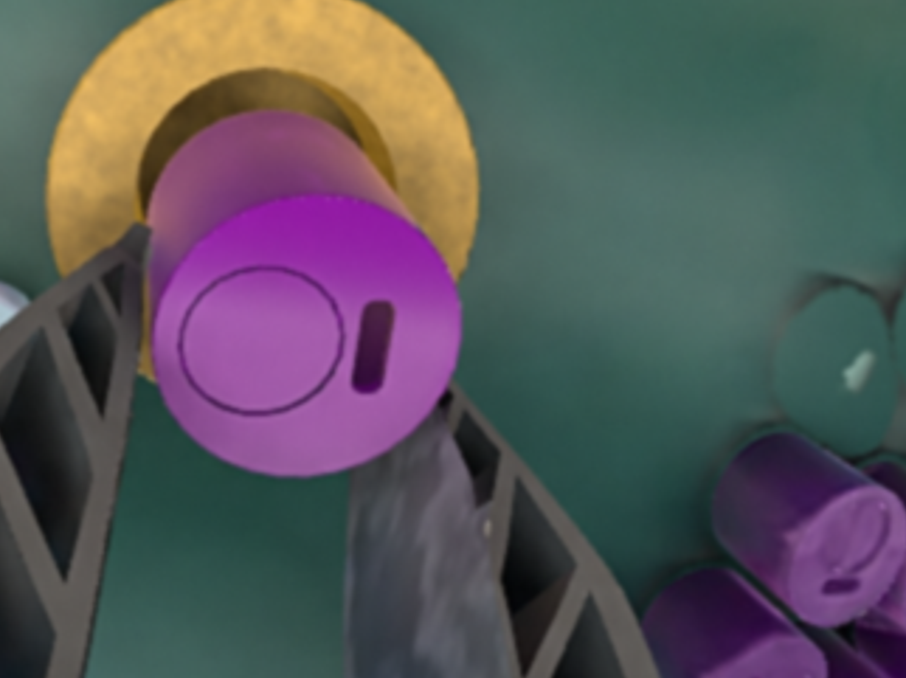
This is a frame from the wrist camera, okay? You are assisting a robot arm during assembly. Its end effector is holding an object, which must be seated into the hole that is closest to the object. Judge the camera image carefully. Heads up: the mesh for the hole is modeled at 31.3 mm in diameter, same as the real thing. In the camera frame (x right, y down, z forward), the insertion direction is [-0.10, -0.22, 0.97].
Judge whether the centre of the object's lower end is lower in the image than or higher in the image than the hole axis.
Lower
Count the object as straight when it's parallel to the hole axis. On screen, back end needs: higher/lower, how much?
Higher, 11.4°
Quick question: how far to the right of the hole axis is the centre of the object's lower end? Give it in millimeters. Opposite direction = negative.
-0.4
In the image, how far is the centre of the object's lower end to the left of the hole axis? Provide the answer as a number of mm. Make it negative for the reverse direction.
0.4
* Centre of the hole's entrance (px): (266, 200)
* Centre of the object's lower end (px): (267, 226)
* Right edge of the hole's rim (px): (397, 199)
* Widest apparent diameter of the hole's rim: 264 px
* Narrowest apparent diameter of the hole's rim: 258 px
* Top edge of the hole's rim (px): (266, 67)
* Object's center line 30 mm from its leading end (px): (310, 345)
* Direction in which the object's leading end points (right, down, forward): [-0.13, -0.40, 0.91]
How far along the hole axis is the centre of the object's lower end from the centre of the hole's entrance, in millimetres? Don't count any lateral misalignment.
Can't tell exactly when looking along the axis: roughly 0 to 10 mm. A side view would settle it.
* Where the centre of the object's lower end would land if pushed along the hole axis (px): (263, 219)
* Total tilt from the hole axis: 11.5°
